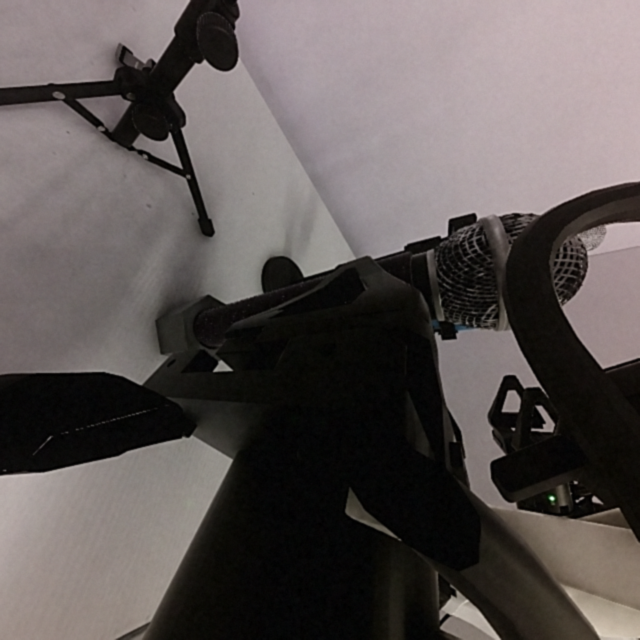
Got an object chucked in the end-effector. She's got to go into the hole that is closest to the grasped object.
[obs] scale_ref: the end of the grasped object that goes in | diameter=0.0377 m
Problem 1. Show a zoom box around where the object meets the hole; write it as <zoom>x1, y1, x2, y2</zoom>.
<zoom>150, 310, 250, 410</zoom>
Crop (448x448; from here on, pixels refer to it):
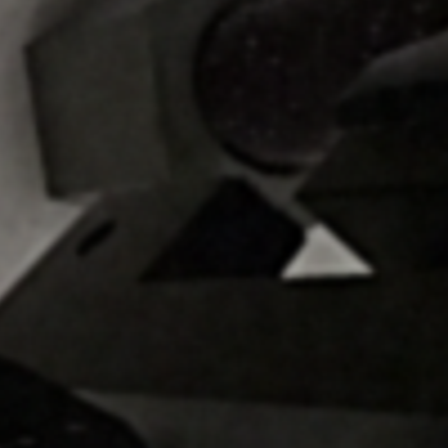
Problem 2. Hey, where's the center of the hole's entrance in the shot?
x=289, y=79
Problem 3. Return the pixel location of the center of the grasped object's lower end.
x=282, y=80
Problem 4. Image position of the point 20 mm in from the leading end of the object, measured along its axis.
x=342, y=69
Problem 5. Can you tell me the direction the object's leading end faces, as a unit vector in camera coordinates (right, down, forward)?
[-0.85, 0.13, 0.51]
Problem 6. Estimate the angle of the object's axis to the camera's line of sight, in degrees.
33.3°
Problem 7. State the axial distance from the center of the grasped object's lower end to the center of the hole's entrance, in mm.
2.6 mm
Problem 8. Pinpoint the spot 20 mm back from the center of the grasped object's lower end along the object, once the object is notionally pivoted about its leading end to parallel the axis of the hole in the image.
x=343, y=68
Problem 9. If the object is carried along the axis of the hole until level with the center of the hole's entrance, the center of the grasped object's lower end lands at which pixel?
x=275, y=82
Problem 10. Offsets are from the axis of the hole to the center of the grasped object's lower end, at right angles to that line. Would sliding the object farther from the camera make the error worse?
No
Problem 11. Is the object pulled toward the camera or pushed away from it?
pulled
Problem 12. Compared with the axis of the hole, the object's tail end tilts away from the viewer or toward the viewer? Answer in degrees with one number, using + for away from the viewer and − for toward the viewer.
-1.1
